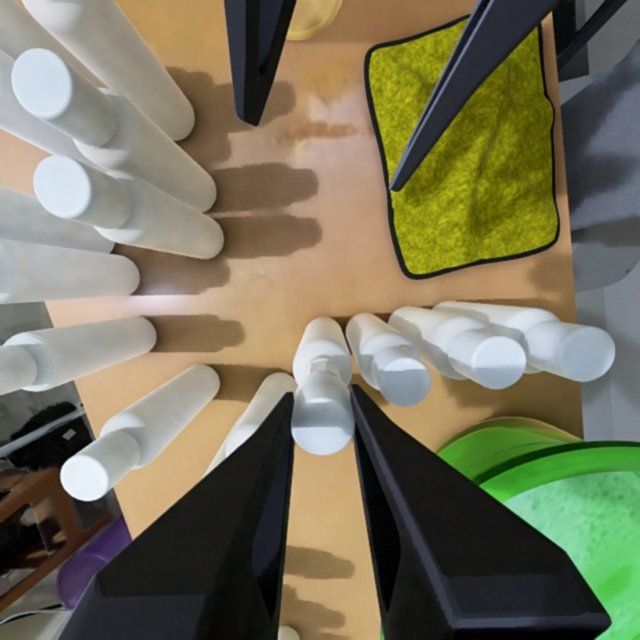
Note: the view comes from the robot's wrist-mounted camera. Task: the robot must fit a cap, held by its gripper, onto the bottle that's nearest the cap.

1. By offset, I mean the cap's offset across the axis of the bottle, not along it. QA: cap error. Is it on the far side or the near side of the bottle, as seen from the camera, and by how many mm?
Far side, 1.5 mm
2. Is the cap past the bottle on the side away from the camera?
Yes
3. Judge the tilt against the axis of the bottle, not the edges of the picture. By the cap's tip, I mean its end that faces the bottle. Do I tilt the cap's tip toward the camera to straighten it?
No.
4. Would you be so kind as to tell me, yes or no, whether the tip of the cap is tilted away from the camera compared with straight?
No
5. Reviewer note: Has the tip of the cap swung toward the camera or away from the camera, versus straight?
The tip has swung 5° toward the camera.
